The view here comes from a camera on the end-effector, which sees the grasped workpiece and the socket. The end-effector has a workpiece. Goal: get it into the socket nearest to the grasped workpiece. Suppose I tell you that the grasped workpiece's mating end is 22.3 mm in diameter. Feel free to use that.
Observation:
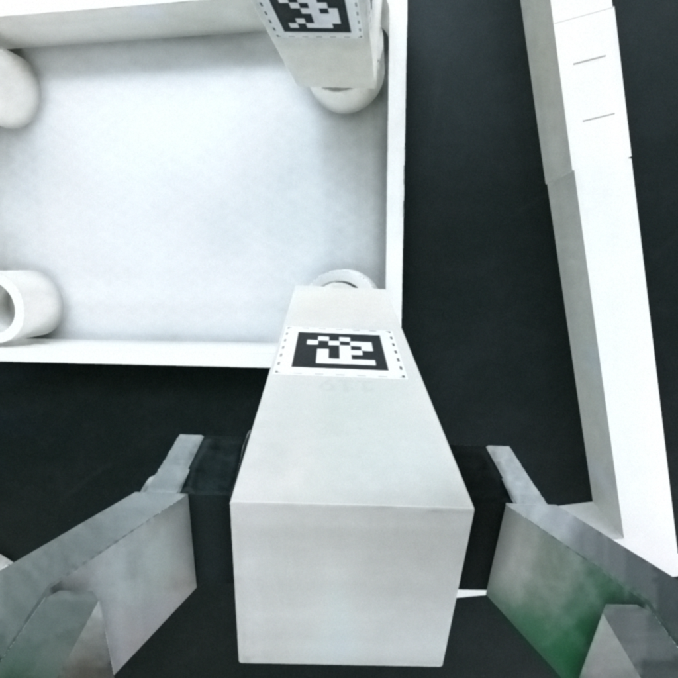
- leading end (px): (338, 306)
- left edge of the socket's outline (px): (309, 309)
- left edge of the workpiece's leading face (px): (312, 307)
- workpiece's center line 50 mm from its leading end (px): (339, 359)
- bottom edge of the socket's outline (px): (339, 339)
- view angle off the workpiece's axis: 18°
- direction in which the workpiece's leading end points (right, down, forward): [-0.01, -0.37, 0.93]
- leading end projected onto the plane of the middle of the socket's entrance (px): (339, 305)
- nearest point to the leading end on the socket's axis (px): (337, 311)
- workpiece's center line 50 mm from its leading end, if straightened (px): (316, 322)

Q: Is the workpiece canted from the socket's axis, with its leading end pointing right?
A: no

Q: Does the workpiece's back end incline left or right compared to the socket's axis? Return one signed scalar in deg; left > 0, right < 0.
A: -8

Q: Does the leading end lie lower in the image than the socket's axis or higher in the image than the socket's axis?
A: higher

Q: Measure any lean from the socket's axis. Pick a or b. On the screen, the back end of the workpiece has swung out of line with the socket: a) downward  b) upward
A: a
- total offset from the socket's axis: 2.0 mm
